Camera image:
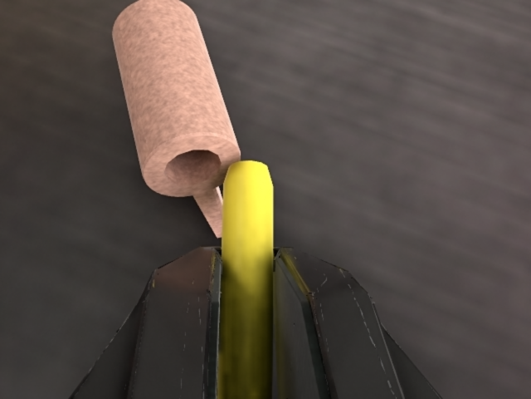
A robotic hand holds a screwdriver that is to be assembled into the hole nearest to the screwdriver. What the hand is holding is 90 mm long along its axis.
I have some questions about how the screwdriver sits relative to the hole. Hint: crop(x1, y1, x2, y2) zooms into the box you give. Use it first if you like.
crop(140, 90, 420, 370)
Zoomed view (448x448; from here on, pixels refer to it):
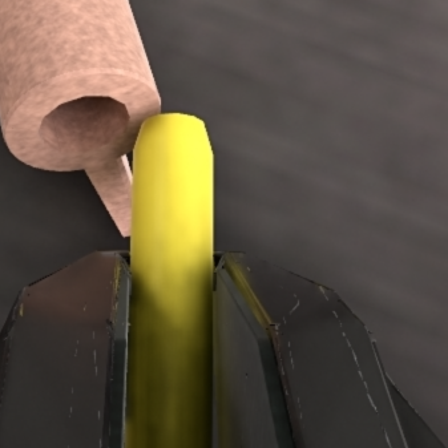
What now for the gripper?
Tilt the screwdriver's tail end 17 degrees to the right and 11 degrees nearer to the camera, pivoting on its leading end. Move the screwdriver 8.9 mm to the left and 2.8 mm nearer to the camera. Then guide it straight in.
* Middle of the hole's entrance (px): (84, 125)
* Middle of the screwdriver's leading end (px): (173, 125)
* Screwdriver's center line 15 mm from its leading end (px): (171, 263)
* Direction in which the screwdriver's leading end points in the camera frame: [0.00, -0.94, 0.34]
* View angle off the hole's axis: 55 degrees
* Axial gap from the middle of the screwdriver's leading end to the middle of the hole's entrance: 1.3 mm
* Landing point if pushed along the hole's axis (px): (170, 115)
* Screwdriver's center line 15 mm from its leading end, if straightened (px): (213, 246)
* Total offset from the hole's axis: 9.3 mm
